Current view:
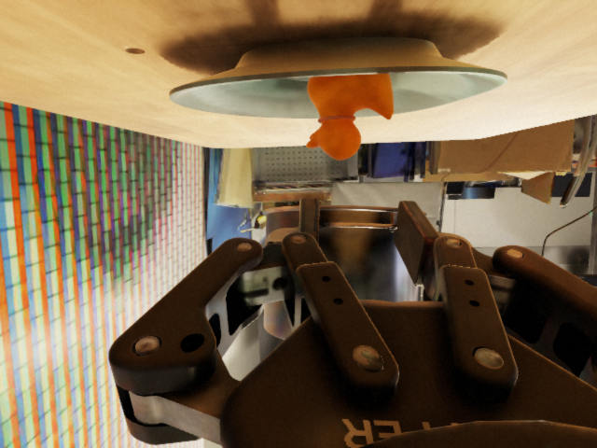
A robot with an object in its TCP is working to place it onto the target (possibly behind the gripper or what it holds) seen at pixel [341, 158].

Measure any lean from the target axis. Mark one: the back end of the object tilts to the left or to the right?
left
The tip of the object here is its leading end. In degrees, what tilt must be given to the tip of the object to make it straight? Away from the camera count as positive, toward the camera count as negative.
-11°
